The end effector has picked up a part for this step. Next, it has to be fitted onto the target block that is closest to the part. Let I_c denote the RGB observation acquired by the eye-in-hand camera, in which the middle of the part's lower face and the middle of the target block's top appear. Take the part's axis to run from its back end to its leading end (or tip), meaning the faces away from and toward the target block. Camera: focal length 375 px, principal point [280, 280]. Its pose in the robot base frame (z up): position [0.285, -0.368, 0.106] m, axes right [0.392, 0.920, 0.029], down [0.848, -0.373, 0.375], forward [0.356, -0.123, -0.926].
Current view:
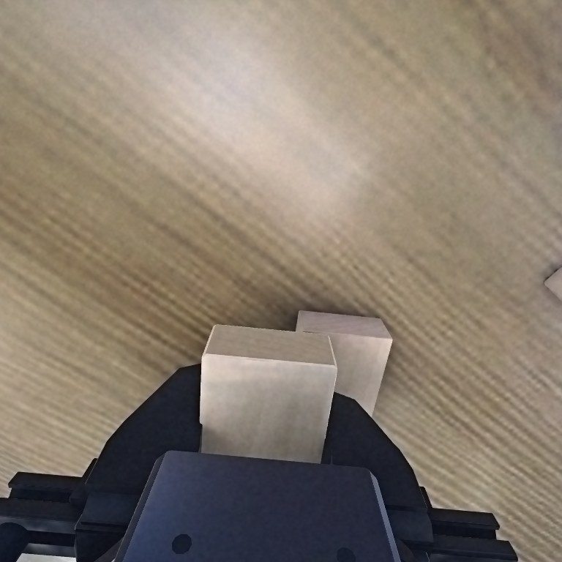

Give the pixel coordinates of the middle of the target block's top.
[331, 411]

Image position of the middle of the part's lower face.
[261, 427]

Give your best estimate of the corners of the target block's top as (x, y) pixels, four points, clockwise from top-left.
[302, 329], [394, 338], [355, 478], [277, 472]

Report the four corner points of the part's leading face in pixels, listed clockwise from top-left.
[213, 322], [329, 333], [300, 512], [204, 505]

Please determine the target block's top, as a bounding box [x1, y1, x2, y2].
[277, 329, 394, 478]

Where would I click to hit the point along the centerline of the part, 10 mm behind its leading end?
[259, 455]

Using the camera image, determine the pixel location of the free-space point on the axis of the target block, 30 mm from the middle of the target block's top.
[348, 488]

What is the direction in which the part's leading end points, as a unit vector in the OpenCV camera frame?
[0.00, -0.34, 0.94]

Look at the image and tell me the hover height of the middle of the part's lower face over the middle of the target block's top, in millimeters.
22

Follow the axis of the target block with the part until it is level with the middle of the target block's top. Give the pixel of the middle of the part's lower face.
[262, 377]

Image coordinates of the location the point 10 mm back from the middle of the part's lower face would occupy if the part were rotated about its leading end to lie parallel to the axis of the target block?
[260, 457]

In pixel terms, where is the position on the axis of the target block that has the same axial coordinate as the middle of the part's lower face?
[343, 464]

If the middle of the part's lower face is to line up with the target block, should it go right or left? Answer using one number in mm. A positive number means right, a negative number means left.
+22

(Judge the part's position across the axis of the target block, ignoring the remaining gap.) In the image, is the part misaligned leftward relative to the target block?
Yes

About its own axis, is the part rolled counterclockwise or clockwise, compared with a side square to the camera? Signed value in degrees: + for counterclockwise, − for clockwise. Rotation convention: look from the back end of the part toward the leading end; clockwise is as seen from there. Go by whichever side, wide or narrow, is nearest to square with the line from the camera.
-2

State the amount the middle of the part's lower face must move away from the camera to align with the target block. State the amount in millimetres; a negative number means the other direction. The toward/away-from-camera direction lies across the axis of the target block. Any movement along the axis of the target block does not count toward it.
+17

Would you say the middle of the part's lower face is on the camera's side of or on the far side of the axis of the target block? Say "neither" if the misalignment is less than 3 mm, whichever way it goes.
Camera's side

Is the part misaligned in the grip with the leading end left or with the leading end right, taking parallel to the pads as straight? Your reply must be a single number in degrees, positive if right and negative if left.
-1

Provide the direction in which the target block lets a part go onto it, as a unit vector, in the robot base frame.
[0.00, 0.00, -1.00]

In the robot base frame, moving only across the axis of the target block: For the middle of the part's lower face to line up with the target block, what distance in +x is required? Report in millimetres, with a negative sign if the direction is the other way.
+22

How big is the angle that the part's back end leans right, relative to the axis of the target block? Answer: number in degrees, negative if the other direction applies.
-1

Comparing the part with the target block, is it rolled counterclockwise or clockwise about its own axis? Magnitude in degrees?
1° counterclockwise

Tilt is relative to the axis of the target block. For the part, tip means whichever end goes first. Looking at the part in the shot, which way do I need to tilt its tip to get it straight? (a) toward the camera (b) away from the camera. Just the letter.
a

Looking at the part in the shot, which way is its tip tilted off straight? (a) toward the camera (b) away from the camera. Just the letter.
b

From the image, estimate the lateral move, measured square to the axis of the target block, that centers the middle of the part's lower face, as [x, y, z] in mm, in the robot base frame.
[22.3, 15.9, 0.0]

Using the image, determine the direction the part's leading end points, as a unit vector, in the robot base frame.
[0.05, 0.01, -1.00]
